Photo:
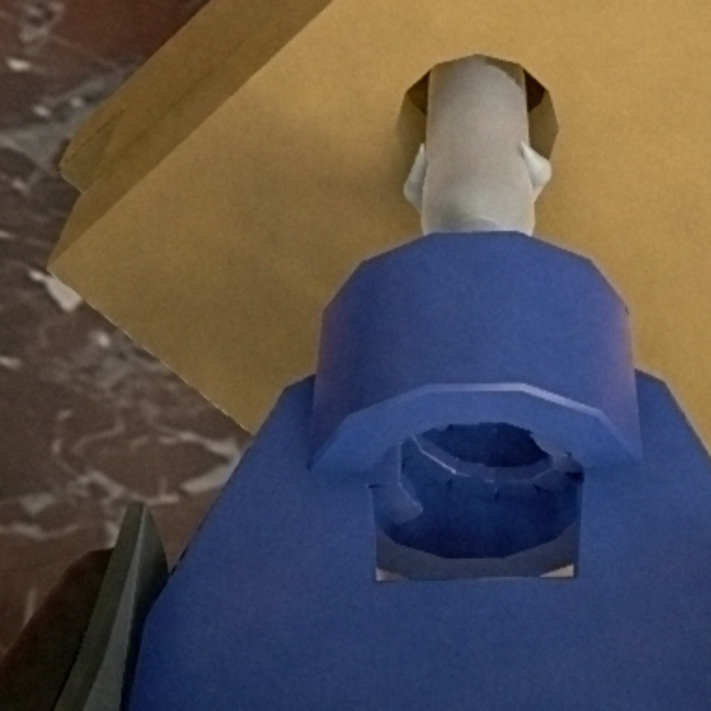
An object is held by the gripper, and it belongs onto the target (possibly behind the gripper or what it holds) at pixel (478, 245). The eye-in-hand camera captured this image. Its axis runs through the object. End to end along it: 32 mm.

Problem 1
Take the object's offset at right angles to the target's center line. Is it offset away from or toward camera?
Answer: Toward

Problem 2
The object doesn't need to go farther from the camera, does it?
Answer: Yes, it does.

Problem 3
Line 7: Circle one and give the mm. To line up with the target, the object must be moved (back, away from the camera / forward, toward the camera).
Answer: Back, away from the camera, 2.6 mm

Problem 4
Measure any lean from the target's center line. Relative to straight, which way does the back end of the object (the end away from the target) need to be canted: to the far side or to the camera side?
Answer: Camera side

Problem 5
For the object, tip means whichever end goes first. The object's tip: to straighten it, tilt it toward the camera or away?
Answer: Away, by 16°.

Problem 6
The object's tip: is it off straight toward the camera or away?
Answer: Toward, by 16°.
